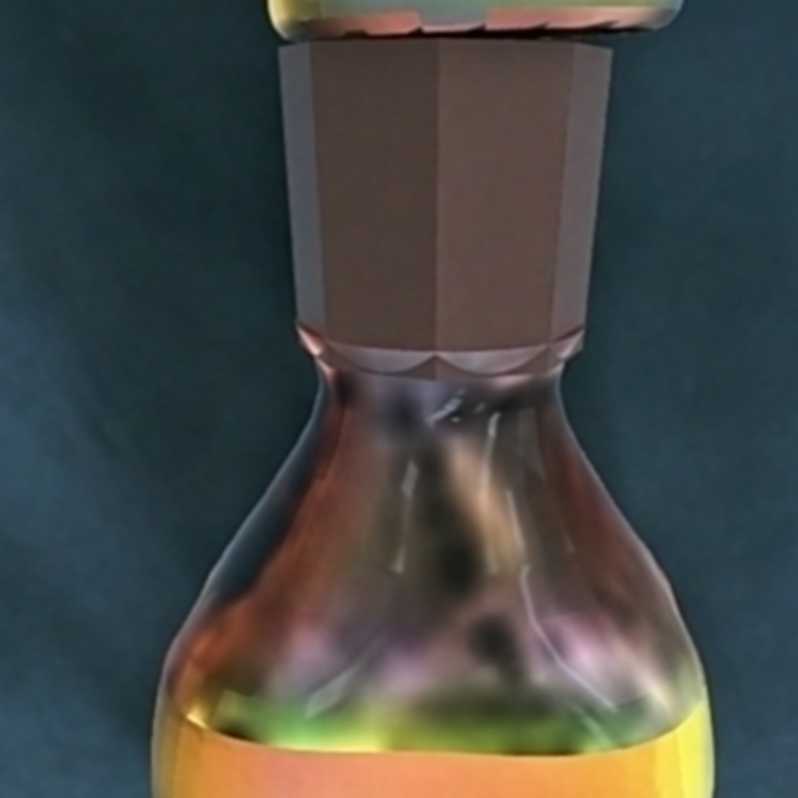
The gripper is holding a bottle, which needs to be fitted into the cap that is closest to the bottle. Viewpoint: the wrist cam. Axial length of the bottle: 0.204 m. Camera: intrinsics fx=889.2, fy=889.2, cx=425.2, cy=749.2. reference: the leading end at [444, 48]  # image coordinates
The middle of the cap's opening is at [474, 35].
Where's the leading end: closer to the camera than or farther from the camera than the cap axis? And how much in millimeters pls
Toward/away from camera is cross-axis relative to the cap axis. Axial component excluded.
Unclear from this view: somewhere between 2.0 mm closer and 14.0 mm farther. A closer look or another angle would help.
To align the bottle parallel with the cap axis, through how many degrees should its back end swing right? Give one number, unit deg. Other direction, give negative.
1.9
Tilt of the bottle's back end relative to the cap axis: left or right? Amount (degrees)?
1.9 degrees left
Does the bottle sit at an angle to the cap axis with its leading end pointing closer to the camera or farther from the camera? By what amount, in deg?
1.2 degrees farther
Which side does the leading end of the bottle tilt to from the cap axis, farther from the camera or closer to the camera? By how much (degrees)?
1.2 degrees farther
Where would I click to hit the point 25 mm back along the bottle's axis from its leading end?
[439, 367]
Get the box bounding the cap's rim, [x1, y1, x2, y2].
[298, 25, 654, 43]
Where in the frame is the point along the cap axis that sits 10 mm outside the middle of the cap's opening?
[473, 179]
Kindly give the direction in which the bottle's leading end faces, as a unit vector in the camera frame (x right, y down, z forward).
[0.01, -0.81, -0.59]
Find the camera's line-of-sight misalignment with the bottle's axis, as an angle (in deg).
87.7
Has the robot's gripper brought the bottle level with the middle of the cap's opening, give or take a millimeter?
Yes
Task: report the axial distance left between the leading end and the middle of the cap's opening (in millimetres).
0.7
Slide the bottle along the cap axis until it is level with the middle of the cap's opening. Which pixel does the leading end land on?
[444, 36]
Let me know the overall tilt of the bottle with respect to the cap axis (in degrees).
2.3
